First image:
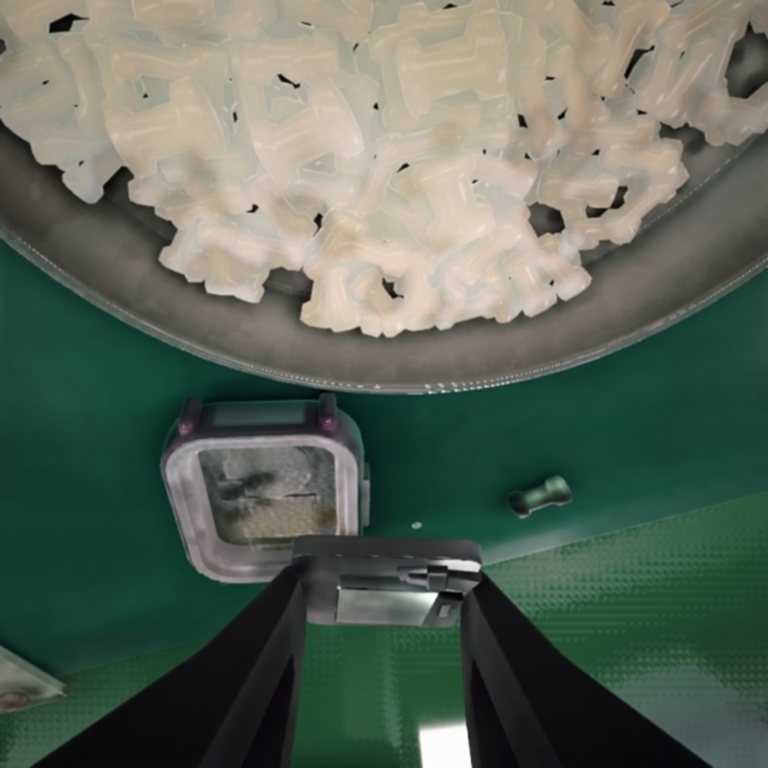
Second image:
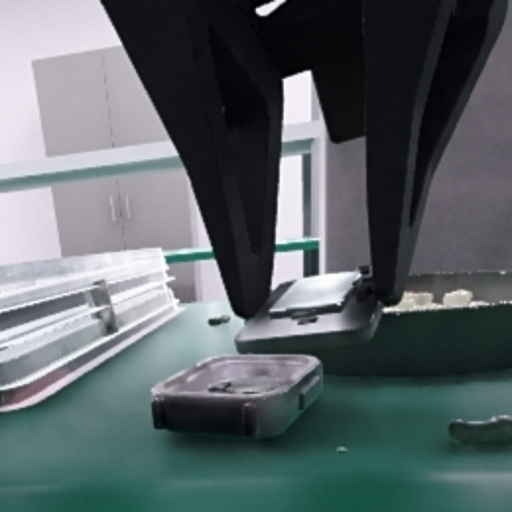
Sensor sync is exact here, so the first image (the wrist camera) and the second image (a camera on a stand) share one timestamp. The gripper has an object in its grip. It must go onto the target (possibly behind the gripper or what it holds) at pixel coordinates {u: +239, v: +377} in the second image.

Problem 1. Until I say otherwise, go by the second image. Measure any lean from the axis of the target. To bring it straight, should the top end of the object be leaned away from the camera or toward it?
Lean it 11 degrees away from the camera.

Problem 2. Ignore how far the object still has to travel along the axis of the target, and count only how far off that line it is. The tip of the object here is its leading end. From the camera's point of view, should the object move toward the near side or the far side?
Toward the far side.

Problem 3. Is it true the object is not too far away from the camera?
Yes

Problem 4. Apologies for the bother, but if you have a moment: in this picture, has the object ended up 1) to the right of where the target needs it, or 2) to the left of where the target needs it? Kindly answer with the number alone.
1

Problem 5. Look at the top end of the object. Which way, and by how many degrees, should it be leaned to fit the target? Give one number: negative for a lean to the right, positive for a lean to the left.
-9°
